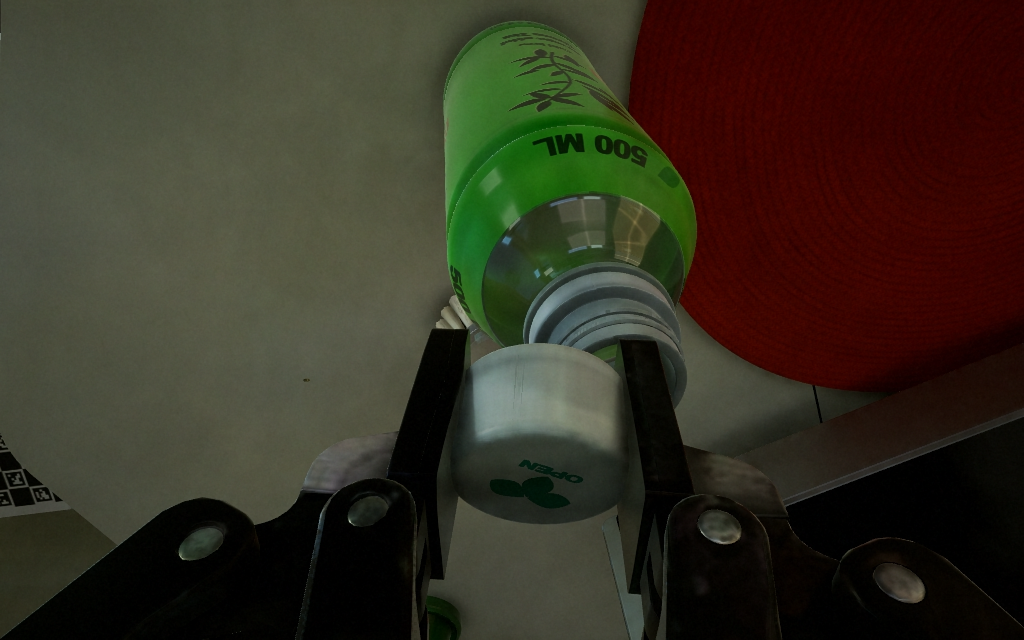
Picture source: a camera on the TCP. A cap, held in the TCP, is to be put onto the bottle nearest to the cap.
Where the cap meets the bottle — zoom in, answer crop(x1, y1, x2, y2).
crop(270, 130, 780, 640)
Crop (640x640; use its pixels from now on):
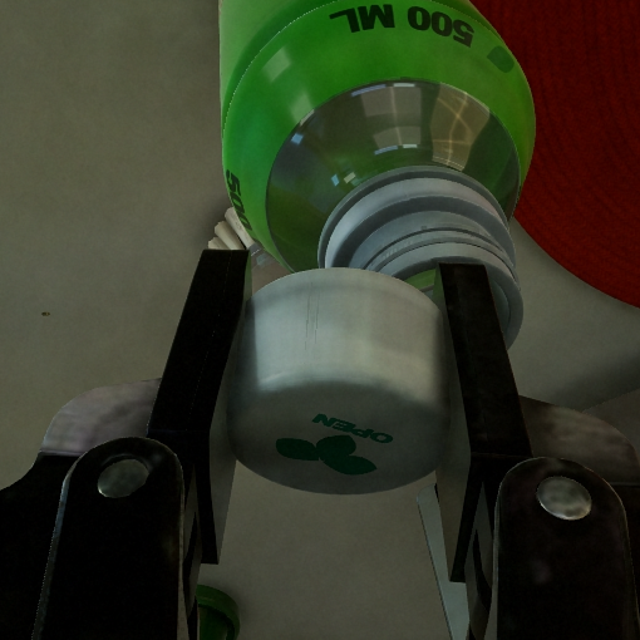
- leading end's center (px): (340, 334)
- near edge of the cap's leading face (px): (312, 264)
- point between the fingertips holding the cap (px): (341, 310)
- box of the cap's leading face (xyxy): [234, 262, 448, 393]
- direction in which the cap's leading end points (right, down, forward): [0.05, -0.72, 0.69]
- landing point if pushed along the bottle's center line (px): (335, 308)
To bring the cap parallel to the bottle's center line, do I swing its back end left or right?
right
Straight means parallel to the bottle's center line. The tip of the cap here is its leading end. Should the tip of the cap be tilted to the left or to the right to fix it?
The tip should be tilted to the left.
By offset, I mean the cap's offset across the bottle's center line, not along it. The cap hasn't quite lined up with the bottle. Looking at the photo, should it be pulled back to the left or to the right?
It should be pulled back to the right.
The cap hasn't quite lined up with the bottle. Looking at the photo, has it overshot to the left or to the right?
It has overshot to the left.
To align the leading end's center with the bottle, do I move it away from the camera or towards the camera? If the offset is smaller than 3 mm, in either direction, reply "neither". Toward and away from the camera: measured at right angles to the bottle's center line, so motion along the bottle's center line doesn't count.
away
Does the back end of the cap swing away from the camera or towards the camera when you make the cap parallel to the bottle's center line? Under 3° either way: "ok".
towards
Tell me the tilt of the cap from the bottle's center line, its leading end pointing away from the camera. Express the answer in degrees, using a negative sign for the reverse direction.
-10.9
